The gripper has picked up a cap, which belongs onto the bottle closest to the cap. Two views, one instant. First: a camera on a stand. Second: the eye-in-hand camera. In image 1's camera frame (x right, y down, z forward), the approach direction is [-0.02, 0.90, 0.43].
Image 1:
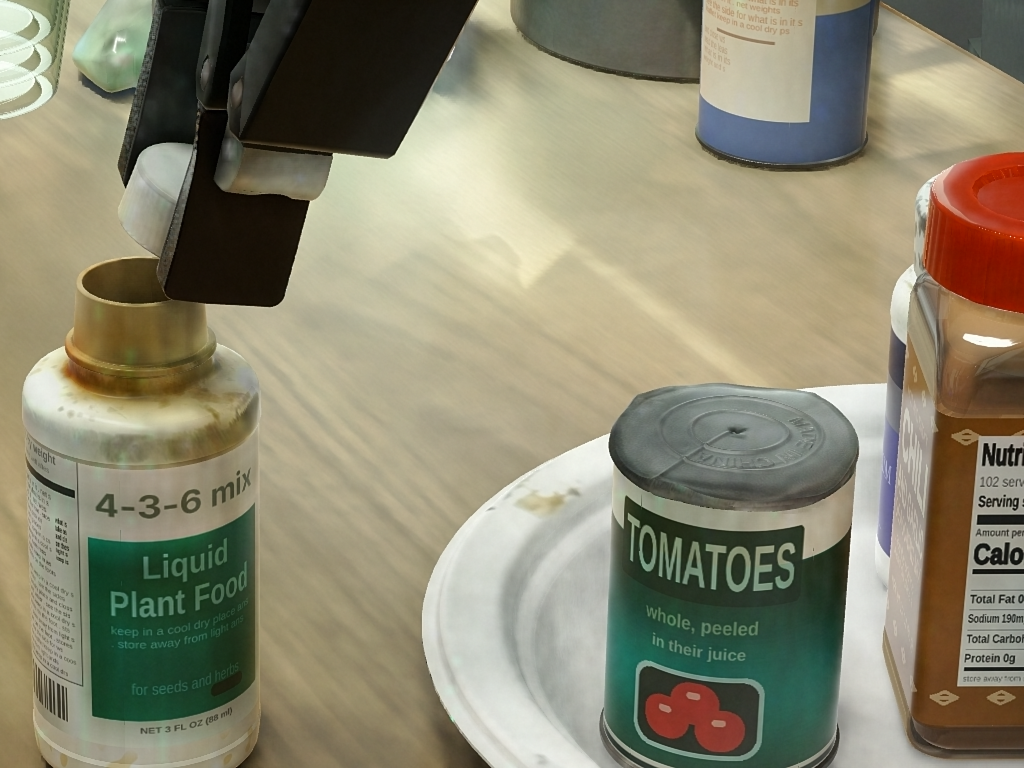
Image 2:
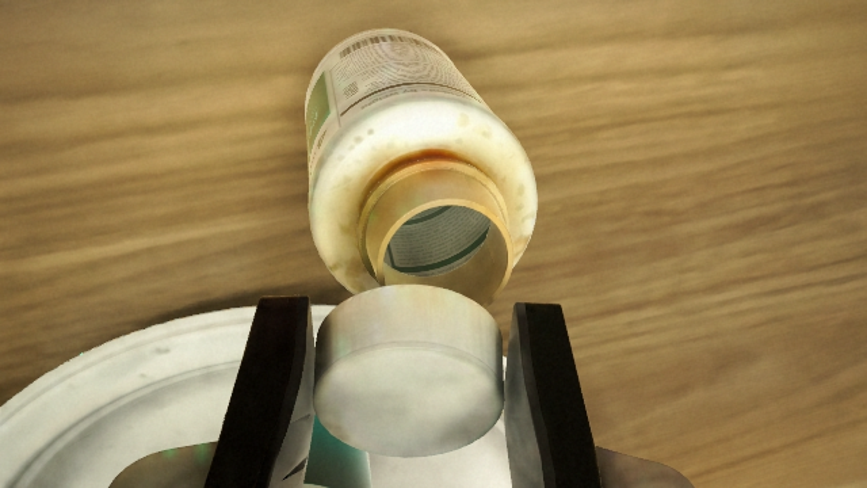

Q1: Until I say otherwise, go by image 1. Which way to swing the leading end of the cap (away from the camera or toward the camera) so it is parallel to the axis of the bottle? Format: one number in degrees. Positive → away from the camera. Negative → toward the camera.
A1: -4
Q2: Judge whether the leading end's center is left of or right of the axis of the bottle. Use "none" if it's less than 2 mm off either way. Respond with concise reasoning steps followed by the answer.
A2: Leading end at (193, 238), bottle at (139, 280)
Gap along the axis ≈ 10.1 mm
Pushed straight on, it lands at (194, 291)
Its miss has a component of 54.6 px right
Scale that way ≈ 5.74 px/mm
Offset = 54.6 / 5.74 = 9.5 mm
Answer: right
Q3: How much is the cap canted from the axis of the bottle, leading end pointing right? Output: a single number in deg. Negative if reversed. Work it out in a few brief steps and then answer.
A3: Leading end at (193, 238)
10 mm back along its center line: (211, 188)
If it were straight, that would be at (192, 184)
The difference has a component of 18.6 px right
At about 5.83 px/mm, that's 18.6 / 5.83 = 3.2 mm
Its back end leans asin(3.2 / 10) = 19° that way, so its leading end points left
Answer: -19
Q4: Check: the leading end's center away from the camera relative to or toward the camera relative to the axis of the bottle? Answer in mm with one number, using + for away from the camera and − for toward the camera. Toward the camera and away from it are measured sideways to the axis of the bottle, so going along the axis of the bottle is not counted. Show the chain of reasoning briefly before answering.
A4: Image 1: leading end at (193, 238), bottle at (139, 280)
Image 2: leading end at (409, 345), bottle at (446, 264)
Let g be the gap along the axis, d the offset away from image 1's camera, and s the offset to the right in image 1
s ≈ 9.5 mm
In image 1 it looks 7.1 mm out along the axis: 0.92 g + 0.4 d = 7.1
In image 2 it looks -9.6 mm across the axis (right is positive): 0.85 d - 0.53 s = -9.6
Solving: g = 10.1 mm, d = -5.4 mm
Answer: -5.4
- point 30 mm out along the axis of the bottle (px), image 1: (135, 120)
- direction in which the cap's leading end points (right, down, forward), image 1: [-0.34, 0.83, 0.43]
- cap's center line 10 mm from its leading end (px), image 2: (409, 400)
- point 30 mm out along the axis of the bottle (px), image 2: (487, 371)
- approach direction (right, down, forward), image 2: [-0.16, -0.42, 0.89]
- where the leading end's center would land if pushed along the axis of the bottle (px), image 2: (401, 312)
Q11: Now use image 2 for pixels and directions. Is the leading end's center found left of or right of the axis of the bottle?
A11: left
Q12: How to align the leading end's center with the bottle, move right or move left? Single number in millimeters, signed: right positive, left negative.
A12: 9.1
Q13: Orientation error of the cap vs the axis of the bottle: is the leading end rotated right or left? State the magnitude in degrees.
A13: right, 12°
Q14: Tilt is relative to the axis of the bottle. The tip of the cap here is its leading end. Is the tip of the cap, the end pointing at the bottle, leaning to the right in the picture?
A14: Yes
